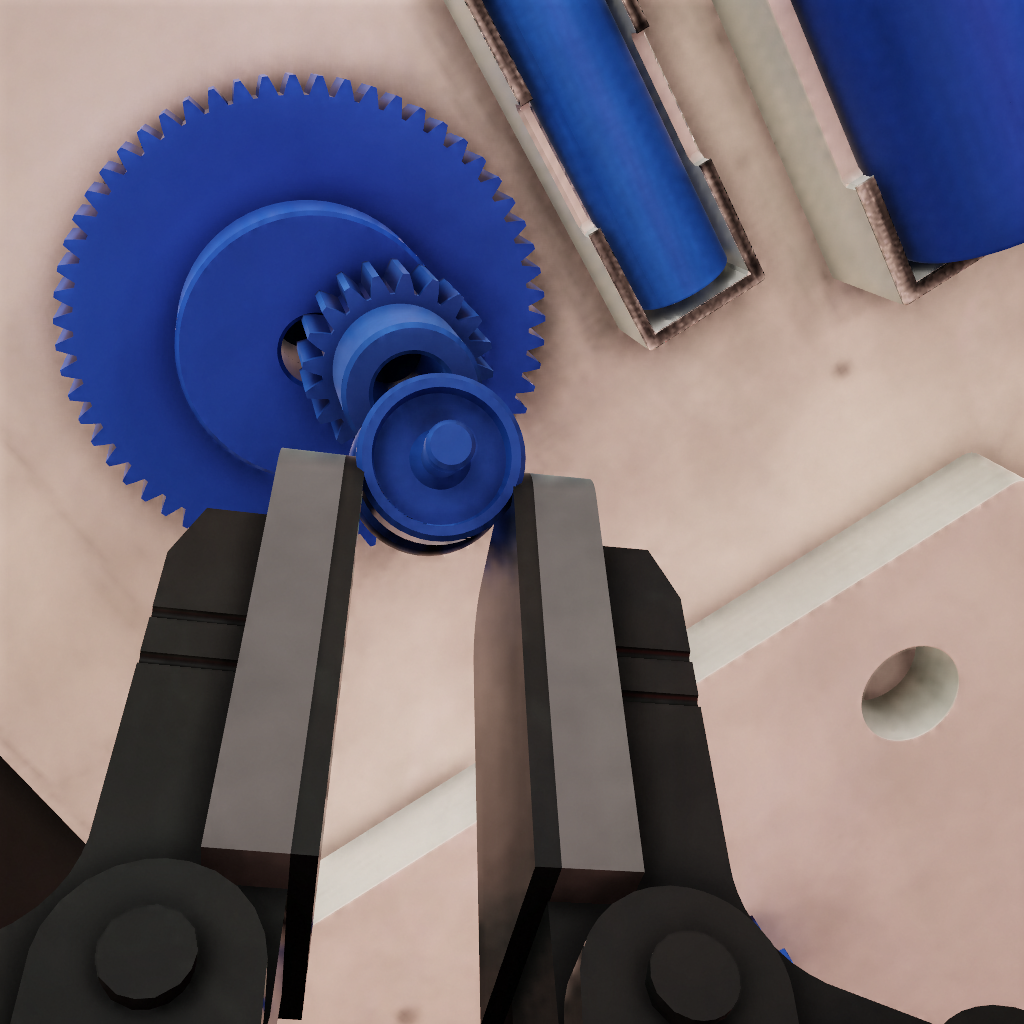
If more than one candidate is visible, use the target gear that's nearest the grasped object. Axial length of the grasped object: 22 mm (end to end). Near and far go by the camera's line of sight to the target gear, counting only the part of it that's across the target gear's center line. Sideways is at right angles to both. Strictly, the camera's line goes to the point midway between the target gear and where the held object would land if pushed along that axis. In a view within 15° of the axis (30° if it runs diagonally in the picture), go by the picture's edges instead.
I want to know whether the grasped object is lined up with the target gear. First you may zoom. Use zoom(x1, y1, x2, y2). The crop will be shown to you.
zoom(90, 170, 710, 790)
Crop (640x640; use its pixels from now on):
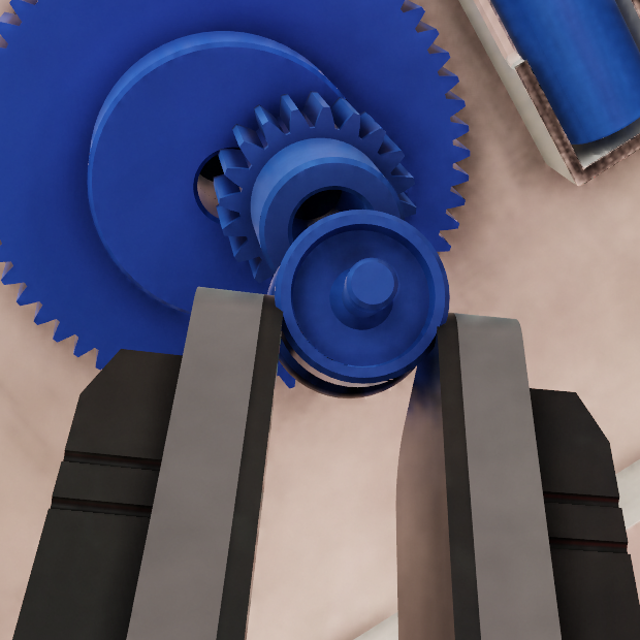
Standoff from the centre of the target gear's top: 22.4 mm
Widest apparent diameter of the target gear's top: 148 px
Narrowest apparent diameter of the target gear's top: 141 px
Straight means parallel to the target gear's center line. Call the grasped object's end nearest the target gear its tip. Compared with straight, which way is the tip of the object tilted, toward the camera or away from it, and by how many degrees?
Away from the camera, 24.7°
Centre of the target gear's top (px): (333, 230)
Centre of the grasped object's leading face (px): (348, 316)
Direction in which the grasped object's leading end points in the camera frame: [-0.15, 0.07, 0.99]
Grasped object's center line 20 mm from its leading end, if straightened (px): (393, 406)
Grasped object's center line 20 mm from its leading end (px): (369, 286)
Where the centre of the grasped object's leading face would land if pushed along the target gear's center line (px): (312, 245)
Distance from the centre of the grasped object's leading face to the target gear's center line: 2.6 mm
